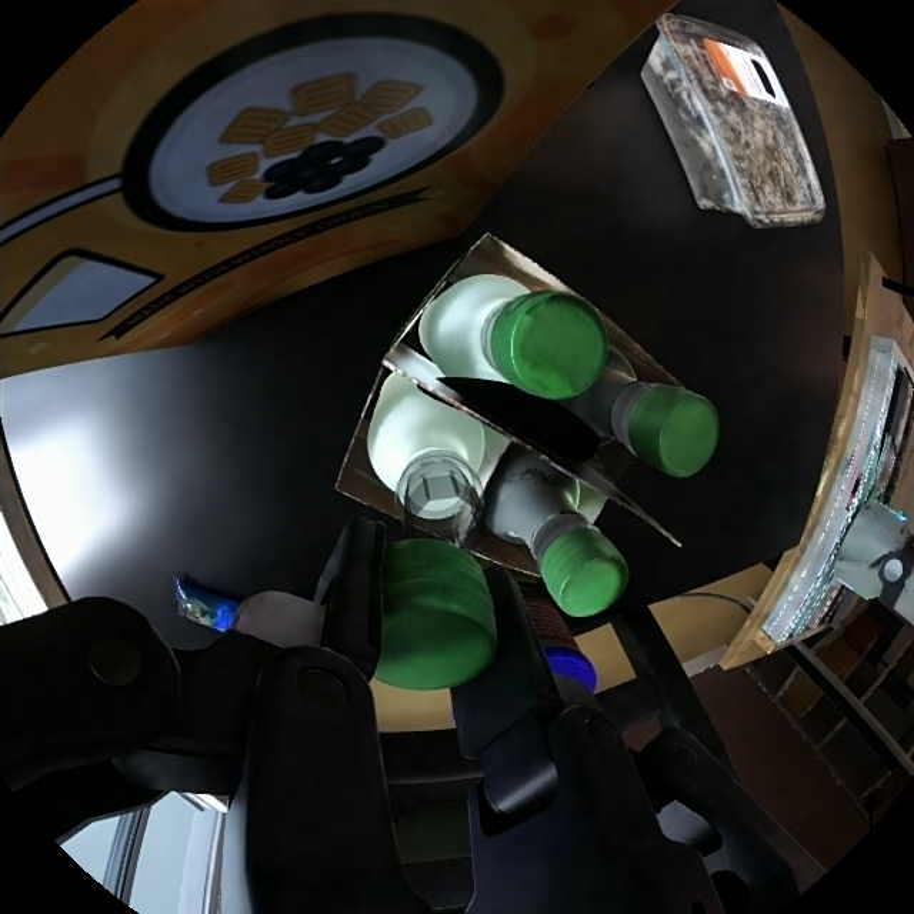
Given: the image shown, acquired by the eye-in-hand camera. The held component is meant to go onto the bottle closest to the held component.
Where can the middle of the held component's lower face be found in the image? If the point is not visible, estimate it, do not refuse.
[421, 586]

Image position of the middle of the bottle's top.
[446, 529]

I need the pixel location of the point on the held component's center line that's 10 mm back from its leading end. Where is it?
[423, 623]

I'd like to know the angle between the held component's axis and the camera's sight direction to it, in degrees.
44

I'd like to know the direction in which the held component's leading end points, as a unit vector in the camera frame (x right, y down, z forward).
[-0.11, -0.41, 0.90]

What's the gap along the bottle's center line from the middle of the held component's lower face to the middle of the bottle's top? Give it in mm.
21.1 mm

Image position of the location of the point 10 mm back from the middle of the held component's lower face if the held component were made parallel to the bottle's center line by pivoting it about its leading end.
[425, 620]

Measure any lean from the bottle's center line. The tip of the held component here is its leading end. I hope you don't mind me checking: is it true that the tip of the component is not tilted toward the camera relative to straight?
No

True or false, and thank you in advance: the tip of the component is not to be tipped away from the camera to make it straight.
False

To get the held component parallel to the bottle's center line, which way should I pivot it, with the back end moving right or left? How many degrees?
3° right

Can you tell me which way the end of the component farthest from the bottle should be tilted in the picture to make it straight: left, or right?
Right
